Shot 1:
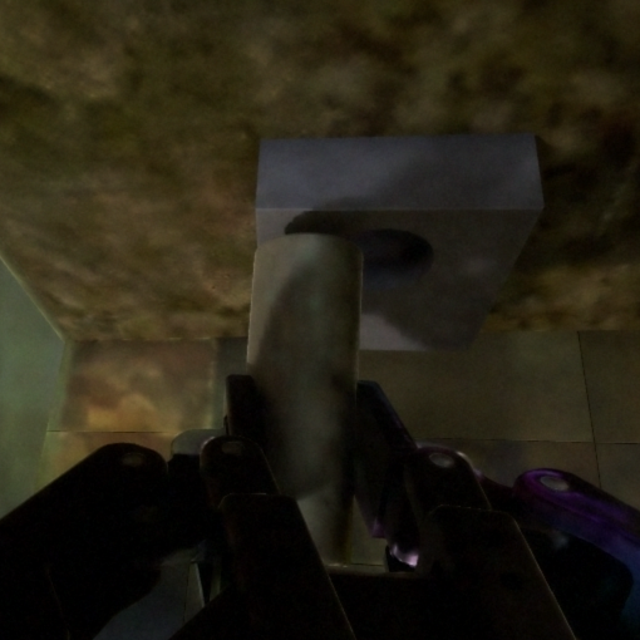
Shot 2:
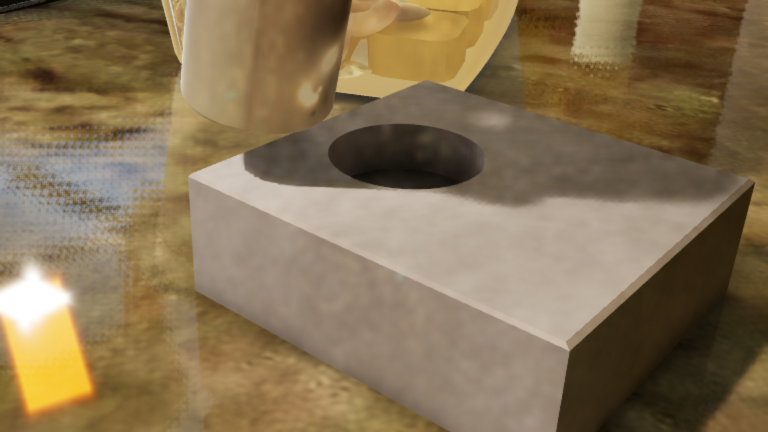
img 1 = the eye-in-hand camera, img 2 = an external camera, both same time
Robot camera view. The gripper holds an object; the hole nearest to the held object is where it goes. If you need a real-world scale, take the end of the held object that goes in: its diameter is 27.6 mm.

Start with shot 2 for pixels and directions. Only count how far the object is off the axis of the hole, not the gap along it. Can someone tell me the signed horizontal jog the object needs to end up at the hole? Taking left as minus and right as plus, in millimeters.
+28.0 mm
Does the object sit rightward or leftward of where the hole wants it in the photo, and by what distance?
Leftward, 28.0 mm
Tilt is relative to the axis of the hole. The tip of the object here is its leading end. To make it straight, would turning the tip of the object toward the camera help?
Yes
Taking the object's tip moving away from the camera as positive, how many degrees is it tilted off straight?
8.7°
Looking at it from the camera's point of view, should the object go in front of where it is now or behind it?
behind
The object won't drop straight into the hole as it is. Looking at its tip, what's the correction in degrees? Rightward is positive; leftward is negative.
+7.9°
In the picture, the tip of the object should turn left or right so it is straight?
right
